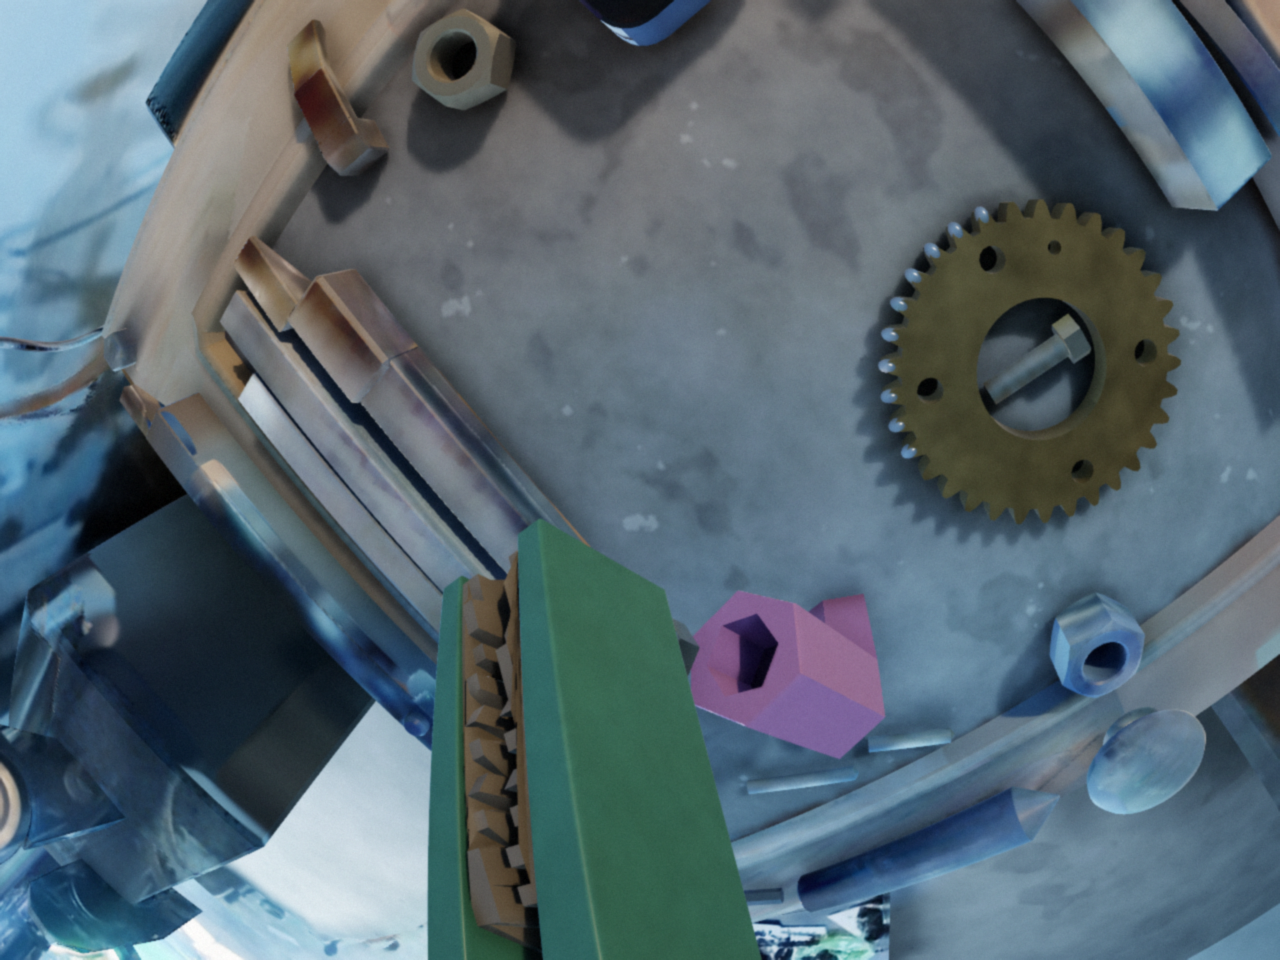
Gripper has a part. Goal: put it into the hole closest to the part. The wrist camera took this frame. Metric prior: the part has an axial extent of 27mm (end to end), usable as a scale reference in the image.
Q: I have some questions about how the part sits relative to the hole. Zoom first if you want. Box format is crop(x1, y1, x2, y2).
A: crop(570, 520, 880, 830)
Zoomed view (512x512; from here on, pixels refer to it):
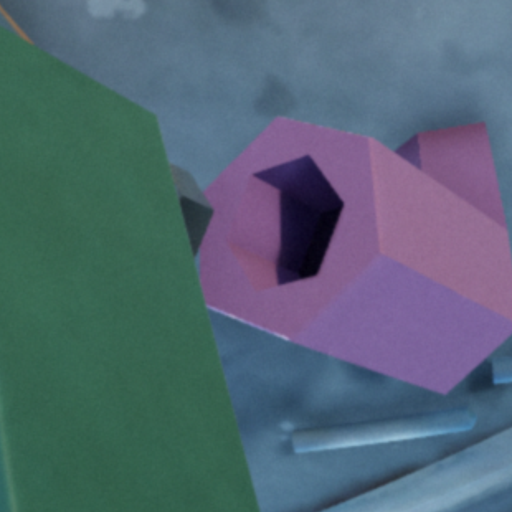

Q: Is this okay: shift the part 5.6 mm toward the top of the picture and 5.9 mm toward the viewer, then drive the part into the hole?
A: Not yet. That move goes the wrong way. Move the part 5.6 mm toward the top of the picture and 5.9 mm away from the viewer. Then push it straight in.

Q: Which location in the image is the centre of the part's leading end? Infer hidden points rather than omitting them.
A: (168, 224)

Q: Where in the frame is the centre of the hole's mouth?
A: (283, 222)

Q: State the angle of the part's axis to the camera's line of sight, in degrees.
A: 43

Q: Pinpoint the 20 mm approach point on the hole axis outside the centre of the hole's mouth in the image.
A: (176, 167)

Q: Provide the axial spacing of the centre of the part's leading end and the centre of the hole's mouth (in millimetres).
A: 23.3

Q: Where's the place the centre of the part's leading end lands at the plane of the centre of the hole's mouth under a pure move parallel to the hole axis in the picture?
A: (297, 283)

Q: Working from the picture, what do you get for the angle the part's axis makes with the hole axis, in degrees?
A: 1
